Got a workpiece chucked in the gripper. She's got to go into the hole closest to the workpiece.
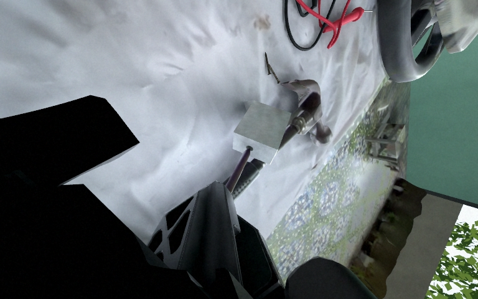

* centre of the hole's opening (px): (249, 148)
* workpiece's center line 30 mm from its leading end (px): (234, 177)
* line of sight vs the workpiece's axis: 50°
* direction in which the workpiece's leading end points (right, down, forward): [0.39, -0.68, 0.62]
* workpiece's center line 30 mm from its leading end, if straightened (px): (233, 178)
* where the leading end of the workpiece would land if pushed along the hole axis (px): (249, 148)

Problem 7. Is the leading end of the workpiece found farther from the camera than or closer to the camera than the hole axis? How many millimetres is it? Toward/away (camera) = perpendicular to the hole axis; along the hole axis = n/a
farther, 0.2 mm

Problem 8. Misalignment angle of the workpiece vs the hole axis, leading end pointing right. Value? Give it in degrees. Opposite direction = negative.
0

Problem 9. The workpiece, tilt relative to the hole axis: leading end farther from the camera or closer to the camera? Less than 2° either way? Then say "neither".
farther

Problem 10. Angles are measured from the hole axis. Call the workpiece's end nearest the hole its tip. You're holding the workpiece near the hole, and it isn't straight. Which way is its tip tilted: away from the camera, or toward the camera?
away
